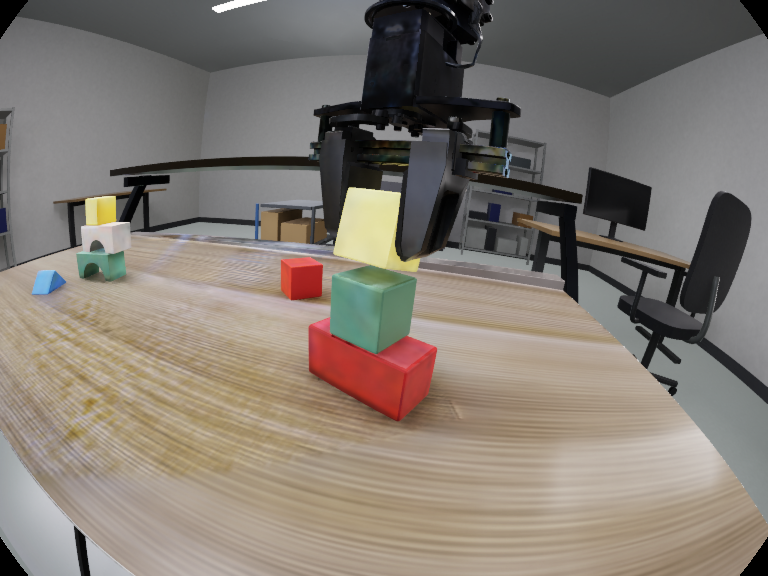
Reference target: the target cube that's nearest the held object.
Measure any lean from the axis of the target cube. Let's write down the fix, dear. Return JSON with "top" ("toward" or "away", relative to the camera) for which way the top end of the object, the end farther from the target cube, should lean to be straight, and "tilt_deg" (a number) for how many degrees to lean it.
{"top": "toward", "tilt_deg": 10}

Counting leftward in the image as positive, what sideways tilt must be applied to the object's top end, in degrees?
7°

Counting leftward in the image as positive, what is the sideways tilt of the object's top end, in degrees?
-7°
